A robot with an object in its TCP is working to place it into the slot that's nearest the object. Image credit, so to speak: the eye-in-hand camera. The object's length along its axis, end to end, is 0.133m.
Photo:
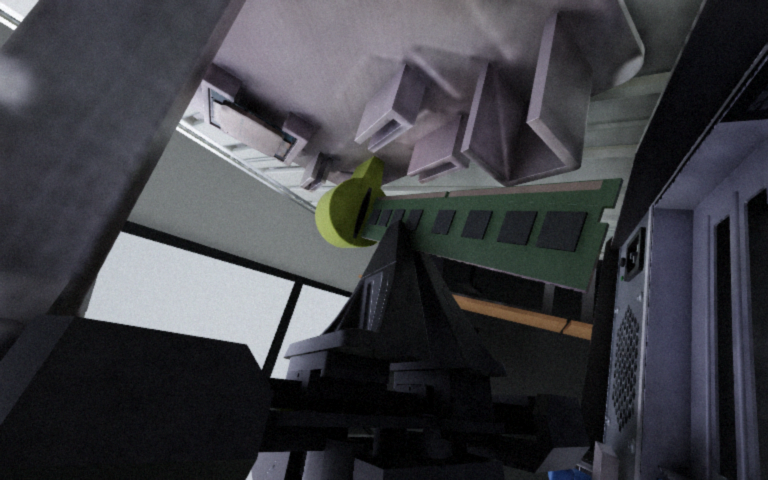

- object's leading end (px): (369, 217)
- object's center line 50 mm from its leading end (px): (410, 220)
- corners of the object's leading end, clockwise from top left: (376, 196), (378, 197), (362, 237), (360, 236)
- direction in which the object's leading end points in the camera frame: [-0.48, -0.11, 0.87]
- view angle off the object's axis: 25°
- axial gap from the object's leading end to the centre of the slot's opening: 4.8 mm
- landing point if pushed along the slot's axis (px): (365, 218)
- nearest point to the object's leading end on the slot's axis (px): (365, 211)

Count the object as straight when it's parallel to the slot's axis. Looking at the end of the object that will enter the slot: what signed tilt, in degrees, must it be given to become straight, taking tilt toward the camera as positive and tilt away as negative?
6°

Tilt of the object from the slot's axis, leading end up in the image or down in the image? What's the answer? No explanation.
up

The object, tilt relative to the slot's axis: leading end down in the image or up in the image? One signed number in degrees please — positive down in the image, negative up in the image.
-8

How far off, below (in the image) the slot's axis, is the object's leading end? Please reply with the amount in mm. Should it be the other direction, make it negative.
4.5

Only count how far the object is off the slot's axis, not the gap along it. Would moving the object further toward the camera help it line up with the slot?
Yes

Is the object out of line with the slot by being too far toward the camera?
No
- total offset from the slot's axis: 4.7 mm
